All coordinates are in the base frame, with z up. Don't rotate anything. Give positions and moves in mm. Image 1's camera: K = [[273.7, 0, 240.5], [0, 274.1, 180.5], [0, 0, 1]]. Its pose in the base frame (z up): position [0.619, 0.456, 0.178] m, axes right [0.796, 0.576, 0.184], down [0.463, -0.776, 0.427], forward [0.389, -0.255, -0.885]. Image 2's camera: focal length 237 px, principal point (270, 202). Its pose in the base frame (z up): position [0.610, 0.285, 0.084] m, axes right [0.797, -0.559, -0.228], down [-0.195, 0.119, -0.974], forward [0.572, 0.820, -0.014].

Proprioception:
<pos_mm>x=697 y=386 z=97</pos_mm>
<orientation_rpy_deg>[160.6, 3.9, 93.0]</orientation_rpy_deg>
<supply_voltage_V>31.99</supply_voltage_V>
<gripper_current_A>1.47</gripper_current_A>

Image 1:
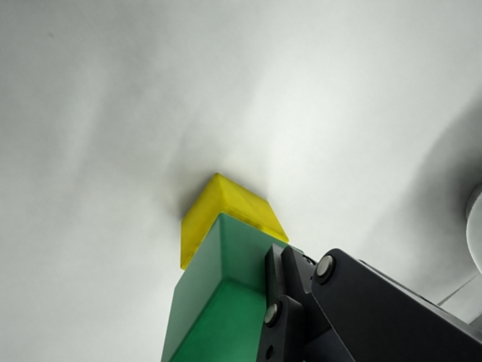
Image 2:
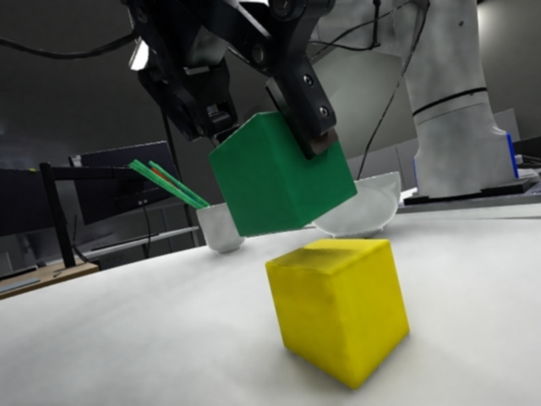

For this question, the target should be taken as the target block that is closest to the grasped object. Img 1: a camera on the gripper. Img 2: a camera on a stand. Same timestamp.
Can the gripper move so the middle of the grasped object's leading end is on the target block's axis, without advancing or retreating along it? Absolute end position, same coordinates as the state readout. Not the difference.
x=704 y=380 z=97

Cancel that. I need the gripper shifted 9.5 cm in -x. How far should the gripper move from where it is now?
x=-95 y=0 z=0
